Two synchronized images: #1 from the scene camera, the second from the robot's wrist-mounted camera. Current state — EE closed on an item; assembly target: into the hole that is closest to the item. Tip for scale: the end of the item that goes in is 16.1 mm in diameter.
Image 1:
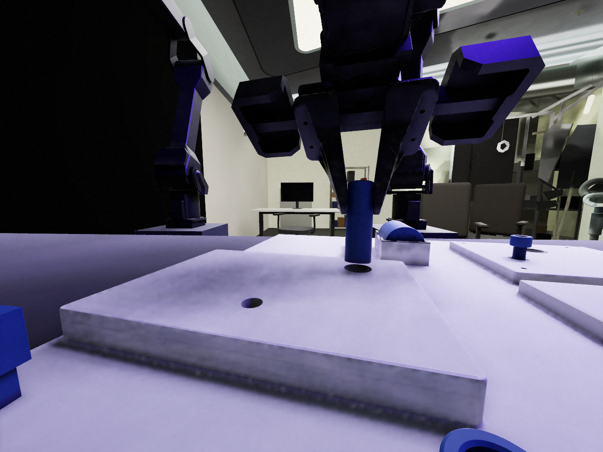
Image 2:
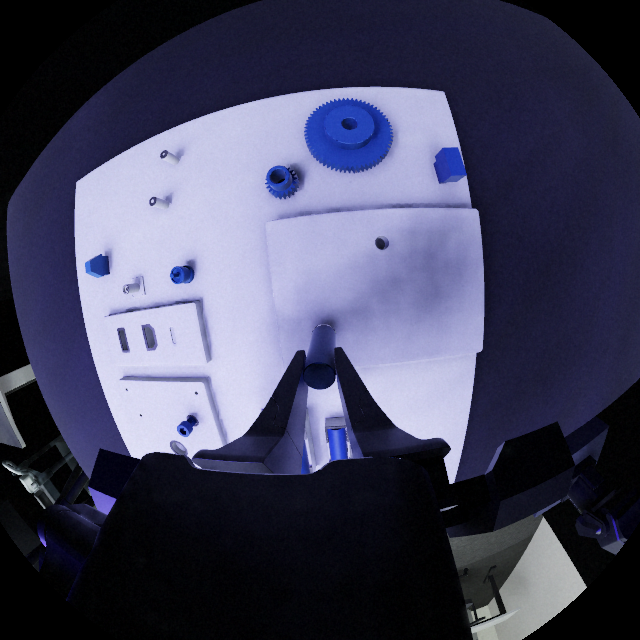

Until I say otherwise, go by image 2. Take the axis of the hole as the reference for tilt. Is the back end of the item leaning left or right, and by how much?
Right, 1.9°
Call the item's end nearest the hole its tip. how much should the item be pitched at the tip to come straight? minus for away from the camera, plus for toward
-8.2°
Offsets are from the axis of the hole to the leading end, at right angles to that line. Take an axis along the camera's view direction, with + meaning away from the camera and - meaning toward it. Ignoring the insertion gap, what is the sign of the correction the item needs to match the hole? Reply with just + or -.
+
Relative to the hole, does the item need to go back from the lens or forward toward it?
Back from the lens, 1.5 mm.
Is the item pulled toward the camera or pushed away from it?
pulled
